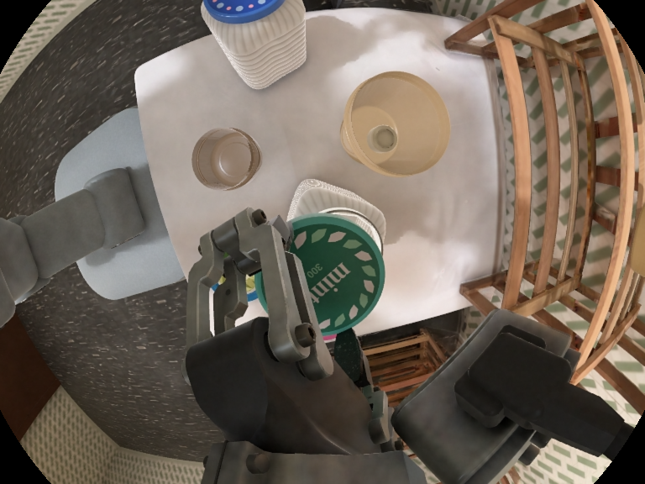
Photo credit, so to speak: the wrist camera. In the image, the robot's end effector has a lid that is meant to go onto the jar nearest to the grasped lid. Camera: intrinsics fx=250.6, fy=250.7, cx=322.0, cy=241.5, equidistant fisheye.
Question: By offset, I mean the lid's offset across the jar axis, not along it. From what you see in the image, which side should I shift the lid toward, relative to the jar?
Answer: The right
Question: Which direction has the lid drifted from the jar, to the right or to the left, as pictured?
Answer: It has drifted to the left.
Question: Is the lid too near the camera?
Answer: Yes
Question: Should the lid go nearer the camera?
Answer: No
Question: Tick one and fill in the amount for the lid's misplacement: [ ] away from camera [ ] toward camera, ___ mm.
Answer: Toward camera, 14.0 mm
